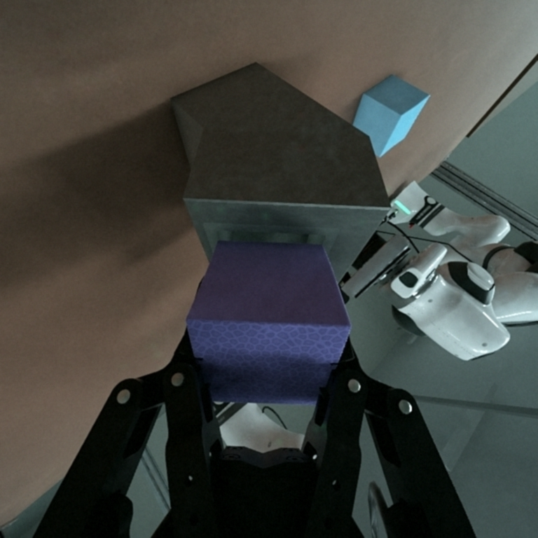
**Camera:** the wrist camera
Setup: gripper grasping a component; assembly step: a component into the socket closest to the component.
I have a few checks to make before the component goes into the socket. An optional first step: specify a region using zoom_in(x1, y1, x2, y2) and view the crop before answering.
zoom_in(150, 230, 360, 440)
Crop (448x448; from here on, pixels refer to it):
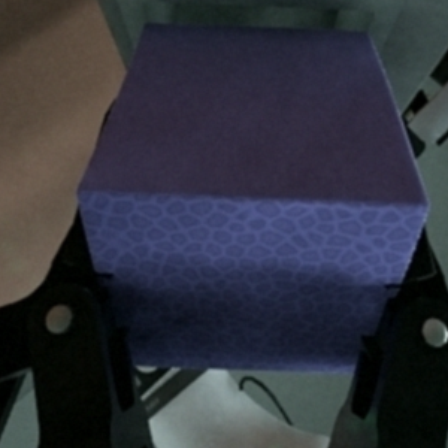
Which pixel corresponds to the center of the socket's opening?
(255, 67)
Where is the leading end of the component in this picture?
(252, 114)
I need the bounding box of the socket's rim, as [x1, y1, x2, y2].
[139, 0, 376, 113]
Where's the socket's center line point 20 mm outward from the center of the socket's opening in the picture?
(252, 124)
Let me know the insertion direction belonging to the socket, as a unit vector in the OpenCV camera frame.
[0.03, -0.88, 0.48]
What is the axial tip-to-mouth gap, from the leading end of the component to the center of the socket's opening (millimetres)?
16.9 mm
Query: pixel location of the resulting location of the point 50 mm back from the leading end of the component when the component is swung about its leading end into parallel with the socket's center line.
(245, 293)
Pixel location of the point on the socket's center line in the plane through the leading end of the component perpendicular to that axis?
(253, 114)
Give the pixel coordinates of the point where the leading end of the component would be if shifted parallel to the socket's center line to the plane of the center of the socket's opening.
(254, 66)
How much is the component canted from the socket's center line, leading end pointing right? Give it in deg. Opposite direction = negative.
-1
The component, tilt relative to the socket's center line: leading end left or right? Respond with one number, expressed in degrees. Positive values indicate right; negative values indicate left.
-1
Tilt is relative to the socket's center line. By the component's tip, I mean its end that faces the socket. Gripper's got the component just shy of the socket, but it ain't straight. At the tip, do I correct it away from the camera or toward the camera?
Toward
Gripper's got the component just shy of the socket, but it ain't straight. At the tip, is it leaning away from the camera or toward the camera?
Away
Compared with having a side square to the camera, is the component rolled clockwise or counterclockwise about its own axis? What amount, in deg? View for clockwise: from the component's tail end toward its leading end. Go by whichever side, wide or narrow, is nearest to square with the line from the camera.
Clockwise, 1°
